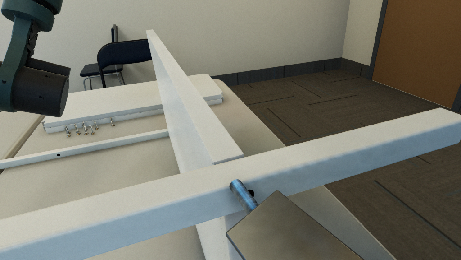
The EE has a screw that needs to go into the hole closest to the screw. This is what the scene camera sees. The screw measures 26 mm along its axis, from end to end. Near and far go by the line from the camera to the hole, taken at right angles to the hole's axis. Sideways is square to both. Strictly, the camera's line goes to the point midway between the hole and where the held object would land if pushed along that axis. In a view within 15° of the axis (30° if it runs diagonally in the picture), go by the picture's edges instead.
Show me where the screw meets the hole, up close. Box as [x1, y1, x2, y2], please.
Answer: [190, 110, 290, 210]
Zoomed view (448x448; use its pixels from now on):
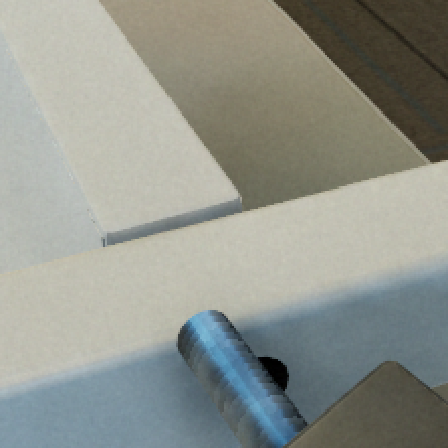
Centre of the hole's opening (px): (254, 385)
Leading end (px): (200, 331)
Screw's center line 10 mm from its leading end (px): (256, 408)
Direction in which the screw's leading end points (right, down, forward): [-0.40, -0.40, 0.82]
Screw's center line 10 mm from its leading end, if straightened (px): (247, 413)
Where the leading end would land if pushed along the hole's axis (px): (195, 322)
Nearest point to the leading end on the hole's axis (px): (259, 394)

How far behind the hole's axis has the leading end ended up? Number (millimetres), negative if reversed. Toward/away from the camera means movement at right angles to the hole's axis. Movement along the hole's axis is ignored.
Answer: -9.9

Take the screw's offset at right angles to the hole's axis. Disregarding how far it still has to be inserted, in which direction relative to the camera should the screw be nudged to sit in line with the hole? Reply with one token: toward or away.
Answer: away

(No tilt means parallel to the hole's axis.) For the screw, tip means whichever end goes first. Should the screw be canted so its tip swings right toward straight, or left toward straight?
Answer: Right
